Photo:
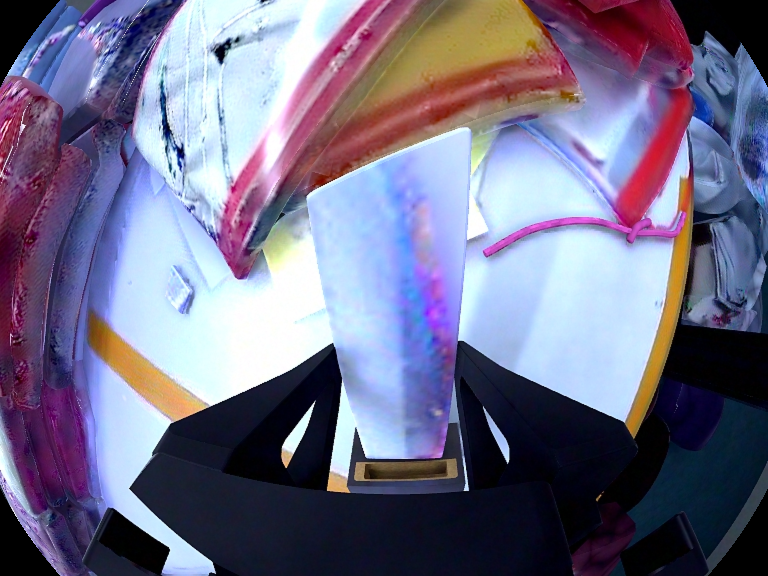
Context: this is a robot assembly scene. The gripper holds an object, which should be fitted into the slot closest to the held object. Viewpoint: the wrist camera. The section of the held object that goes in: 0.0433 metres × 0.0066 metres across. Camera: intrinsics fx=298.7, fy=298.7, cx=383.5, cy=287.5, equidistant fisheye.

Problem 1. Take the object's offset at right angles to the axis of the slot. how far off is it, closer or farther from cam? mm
farther, 6.8 mm
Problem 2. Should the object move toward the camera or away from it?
toward
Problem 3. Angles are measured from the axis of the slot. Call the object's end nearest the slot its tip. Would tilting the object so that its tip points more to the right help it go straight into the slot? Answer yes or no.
yes
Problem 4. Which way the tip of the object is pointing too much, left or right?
It points too much to the left.
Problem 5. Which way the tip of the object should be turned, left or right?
It should be turned to the right.
